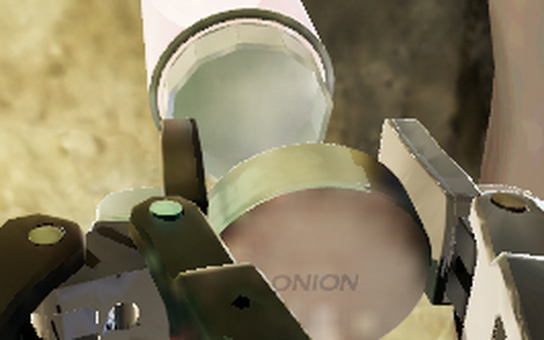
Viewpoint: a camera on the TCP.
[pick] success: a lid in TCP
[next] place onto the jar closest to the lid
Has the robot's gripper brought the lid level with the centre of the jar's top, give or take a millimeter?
No
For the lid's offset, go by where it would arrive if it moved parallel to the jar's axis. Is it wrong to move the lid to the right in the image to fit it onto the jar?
Yes
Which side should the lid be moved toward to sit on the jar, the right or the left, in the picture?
left
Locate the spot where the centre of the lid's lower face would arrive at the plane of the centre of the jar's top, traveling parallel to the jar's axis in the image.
(273, 148)
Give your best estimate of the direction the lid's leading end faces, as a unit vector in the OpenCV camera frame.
[-0.05, -0.51, 0.86]
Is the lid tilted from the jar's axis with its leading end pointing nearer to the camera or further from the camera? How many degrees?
1° further
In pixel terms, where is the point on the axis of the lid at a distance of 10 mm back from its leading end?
(311, 270)
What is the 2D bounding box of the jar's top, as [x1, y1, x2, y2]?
[164, 42, 331, 185]
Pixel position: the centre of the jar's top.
(248, 117)
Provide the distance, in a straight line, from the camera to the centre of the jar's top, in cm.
17.5 cm
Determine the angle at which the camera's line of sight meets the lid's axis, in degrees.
42
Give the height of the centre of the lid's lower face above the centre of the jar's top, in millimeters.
30
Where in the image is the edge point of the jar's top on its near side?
(226, 45)
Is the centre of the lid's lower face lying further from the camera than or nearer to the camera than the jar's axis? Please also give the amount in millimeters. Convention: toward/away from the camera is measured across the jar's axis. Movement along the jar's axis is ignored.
10 mm further
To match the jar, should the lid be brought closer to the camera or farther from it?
Closer
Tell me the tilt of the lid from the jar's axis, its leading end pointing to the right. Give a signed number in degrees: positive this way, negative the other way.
1
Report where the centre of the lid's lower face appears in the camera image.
(300, 235)
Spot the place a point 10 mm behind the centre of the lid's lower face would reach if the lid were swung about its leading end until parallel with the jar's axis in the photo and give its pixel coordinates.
(312, 271)
